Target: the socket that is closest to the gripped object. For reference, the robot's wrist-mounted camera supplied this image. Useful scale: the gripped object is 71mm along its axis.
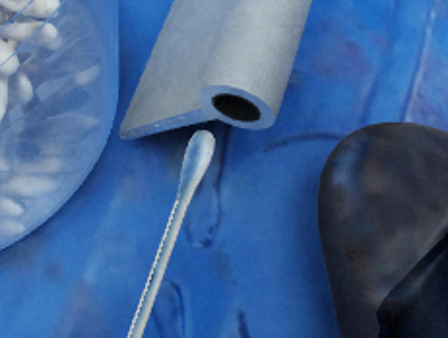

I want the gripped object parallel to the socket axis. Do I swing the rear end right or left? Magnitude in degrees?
left, 1 degree
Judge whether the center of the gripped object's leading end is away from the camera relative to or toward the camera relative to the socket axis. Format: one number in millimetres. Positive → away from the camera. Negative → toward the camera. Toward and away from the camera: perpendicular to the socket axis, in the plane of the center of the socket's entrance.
8.1
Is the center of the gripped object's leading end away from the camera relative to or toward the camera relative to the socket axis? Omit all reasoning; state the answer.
away
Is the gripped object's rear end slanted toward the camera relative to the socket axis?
yes
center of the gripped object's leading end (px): [205, 133]
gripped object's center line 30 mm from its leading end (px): [153, 283]
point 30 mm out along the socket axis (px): [176, 274]
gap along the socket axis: 2.6 mm
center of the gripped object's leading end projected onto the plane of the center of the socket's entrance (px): [210, 121]
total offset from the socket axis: 8.8 mm
